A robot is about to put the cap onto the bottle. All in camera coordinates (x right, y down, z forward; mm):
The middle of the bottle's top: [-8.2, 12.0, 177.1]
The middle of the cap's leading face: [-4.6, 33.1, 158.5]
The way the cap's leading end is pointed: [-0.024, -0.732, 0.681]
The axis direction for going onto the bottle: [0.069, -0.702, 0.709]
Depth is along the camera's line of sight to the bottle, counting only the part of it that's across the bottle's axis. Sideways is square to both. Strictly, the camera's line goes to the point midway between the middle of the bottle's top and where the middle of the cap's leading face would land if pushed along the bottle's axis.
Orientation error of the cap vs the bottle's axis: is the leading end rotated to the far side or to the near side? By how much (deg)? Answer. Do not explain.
Near side, 2 degrees

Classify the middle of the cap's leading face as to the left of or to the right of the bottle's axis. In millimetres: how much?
Right, 6 mm

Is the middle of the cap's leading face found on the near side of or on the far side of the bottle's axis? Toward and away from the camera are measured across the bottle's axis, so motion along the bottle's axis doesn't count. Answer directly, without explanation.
Far side

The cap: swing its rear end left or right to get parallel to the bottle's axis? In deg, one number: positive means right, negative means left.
-6
